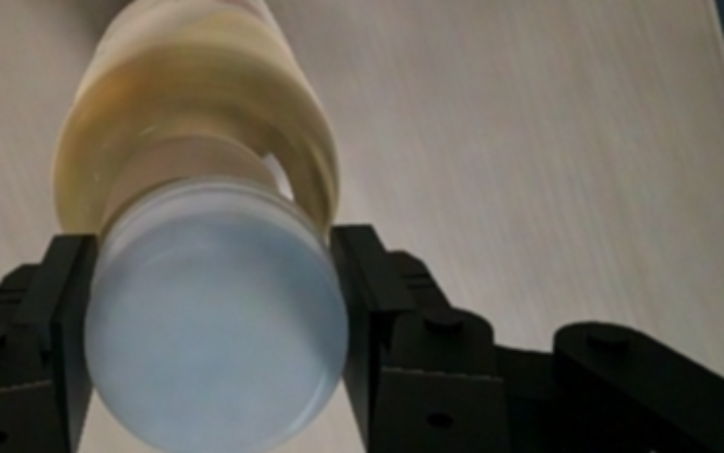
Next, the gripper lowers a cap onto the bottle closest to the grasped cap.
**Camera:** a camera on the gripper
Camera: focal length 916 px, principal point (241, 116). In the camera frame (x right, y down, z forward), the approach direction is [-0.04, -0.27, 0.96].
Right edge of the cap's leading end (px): (336, 292)
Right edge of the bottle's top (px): (296, 273)
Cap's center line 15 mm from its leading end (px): (216, 330)
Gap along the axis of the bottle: 4.1 mm
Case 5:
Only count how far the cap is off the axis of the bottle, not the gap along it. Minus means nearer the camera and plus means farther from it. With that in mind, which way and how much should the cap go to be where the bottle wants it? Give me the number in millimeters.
-1.7 mm
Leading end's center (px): (215, 292)
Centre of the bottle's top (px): (193, 273)
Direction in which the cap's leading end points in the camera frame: [-0.05, -0.19, 0.98]
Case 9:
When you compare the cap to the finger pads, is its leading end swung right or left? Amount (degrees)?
0 degrees
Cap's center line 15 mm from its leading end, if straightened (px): (215, 337)
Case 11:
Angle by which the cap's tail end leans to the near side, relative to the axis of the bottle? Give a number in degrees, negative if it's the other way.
5
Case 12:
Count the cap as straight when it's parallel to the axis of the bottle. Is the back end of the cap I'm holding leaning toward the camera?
Yes.
